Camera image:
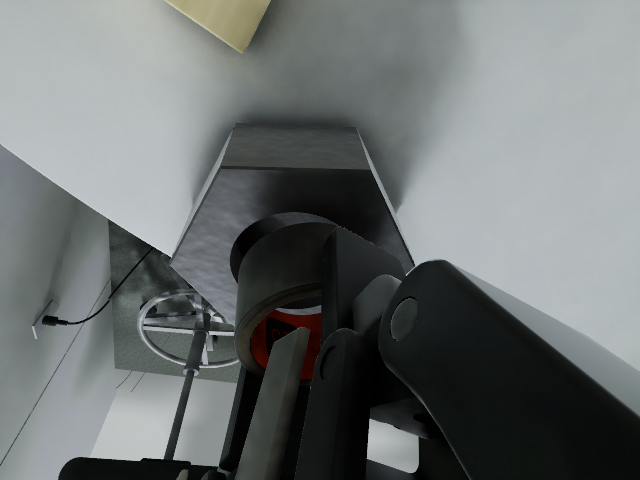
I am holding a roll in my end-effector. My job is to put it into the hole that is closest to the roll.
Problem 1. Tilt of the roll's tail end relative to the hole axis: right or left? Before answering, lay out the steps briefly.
Leading end at [308, 277]
20 mm back along its center line: [315, 325]
If it were straight, that would be at [310, 325]
The difference has a component of 5.4 px right
At about 3.44 px/mm, that's 5.4 / 3.44 = 1.6 mm
Its tail end leans asin(1.6 / 20) = 5° that way, so its leading end points left
Final answer: right

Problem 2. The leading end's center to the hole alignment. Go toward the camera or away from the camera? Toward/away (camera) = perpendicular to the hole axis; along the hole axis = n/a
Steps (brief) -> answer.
Leading end at [308, 277], hole at [295, 266]
Gap along the axis ≈ 10.0 mm
Pushed straight in, it lands at [307, 258]
Its miss has a component of 7.7 px toward the camera
Scale that way ≈ 2.09 px/mm
Offset = 7.7 / 2.09 = 3.7 mm
Final answer: away

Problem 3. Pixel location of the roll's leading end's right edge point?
[375, 272]

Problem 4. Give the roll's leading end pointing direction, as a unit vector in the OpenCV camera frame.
[-0.13, -0.61, 0.78]

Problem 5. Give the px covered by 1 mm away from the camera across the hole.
2.1

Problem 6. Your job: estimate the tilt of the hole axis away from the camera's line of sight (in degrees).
42

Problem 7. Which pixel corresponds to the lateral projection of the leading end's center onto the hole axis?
[294, 285]
